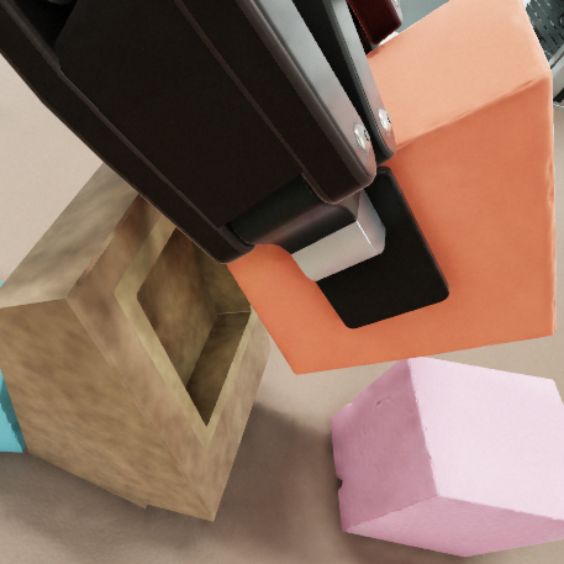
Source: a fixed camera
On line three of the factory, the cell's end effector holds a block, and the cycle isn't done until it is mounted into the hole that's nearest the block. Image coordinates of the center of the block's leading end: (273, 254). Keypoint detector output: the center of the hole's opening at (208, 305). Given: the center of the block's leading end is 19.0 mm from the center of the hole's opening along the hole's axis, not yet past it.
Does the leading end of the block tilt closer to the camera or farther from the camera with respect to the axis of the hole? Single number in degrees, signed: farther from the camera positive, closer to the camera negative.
+4
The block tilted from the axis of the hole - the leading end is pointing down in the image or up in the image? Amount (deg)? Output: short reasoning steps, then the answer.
Leading end at (273, 254)
50 mm back along its center line: (474, 176)
If it were straight, that would be at (474, 220)
The difference has a component of 44.0 px up in the image
At about 4.37 px/mm, that's 44.0 / 4.37 = 10.1 mm
Its tail end leans asin(10.1 / 50) = 12° that way, so its leading end points down in the image
Answer: Down, 12 deg
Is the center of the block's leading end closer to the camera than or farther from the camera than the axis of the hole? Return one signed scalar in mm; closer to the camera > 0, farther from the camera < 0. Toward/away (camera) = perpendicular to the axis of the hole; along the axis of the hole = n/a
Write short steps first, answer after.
Leading end at (273, 254), hole at (208, 305)
Gap along the axis ≈ 19.0 mm
Pushed straight in, it lands at (219, 263)
Its miss has a component of 13.4 px farther from the camera
Scale that way ≈ 1.13 px/mm
Offset = 13.4 / 1.13 = 11.9 mm
Answer: -11.9
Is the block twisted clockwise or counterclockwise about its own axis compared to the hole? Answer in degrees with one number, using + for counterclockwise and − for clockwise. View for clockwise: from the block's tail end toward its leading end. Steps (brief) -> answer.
Across its leading end, its midline runs from (232, 173) to (304, 318)
Matched to the hole, that would run from (233, 173) to (304, 319)
So it's rolled about 1° counterclockwise
Answer: +1
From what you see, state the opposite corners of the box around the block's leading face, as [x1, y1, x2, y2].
[206, 126, 315, 381]
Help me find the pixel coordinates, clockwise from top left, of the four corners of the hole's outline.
(211, 167), (251, 312), (205, 431), (135, 295)
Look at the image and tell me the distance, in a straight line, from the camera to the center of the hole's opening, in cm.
15.0 cm
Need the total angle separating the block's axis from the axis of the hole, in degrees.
12 deg
